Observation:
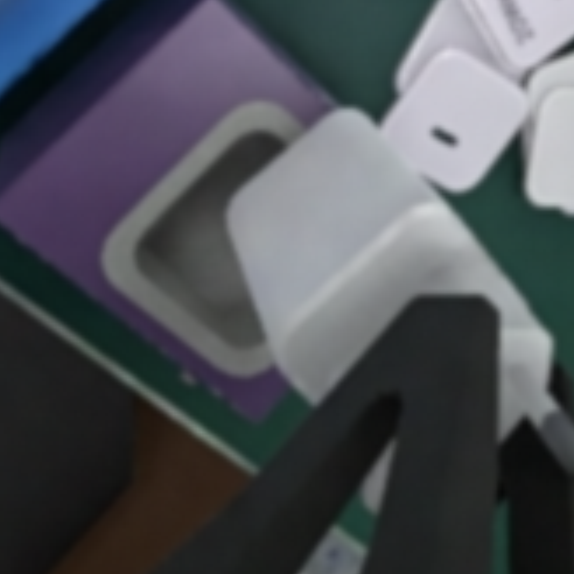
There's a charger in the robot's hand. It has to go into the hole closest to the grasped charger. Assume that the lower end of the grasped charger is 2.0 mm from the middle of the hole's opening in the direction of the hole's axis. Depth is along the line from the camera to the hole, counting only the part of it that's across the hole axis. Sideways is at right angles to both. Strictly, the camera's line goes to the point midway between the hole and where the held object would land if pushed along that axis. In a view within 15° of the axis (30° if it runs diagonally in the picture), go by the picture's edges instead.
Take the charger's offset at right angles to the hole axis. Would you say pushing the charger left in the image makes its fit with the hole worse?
No
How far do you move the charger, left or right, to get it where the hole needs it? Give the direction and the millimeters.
15.8 mm left
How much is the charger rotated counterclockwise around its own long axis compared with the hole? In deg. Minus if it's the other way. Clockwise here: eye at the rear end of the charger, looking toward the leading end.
-6
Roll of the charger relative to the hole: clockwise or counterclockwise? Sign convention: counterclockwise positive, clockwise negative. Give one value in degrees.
-6
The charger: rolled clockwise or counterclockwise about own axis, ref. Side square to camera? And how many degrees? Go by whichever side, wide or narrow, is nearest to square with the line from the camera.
7° counterclockwise
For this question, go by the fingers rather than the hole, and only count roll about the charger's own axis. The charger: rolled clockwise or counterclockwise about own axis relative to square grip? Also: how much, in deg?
7° clockwise
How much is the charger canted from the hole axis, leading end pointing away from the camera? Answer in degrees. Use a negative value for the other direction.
0
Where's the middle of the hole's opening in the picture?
[253, 241]
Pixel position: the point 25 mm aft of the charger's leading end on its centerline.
[372, 276]
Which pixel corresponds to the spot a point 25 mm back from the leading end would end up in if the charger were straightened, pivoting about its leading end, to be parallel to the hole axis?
[372, 275]
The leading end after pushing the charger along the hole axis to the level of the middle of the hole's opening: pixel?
[329, 206]
